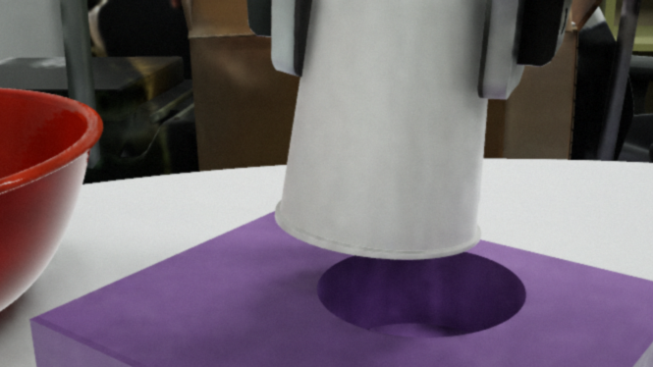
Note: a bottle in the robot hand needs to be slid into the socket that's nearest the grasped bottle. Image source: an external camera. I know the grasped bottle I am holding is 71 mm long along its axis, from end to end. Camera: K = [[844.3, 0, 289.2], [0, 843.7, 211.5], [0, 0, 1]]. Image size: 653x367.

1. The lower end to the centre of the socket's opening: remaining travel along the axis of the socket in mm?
15.2 mm
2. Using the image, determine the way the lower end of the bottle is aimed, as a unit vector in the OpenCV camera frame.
[-0.07, 0.95, 0.29]
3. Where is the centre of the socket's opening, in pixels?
(420, 286)
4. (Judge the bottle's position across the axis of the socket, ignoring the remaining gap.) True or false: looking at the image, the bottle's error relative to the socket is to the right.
False
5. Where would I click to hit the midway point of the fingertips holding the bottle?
(396, 86)
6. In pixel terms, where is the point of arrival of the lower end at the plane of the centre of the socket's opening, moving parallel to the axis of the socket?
(376, 289)
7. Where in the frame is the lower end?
(376, 227)
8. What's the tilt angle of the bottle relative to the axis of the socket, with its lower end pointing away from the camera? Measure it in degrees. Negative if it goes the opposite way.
-4
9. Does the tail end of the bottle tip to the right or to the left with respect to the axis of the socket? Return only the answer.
right
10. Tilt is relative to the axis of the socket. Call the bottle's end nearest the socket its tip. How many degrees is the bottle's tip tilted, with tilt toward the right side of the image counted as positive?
-5°
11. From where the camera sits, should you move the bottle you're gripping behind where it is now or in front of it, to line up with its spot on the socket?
Behind
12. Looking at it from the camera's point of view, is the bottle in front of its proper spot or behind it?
front
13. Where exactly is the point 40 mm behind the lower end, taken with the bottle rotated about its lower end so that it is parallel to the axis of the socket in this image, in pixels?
(378, 47)
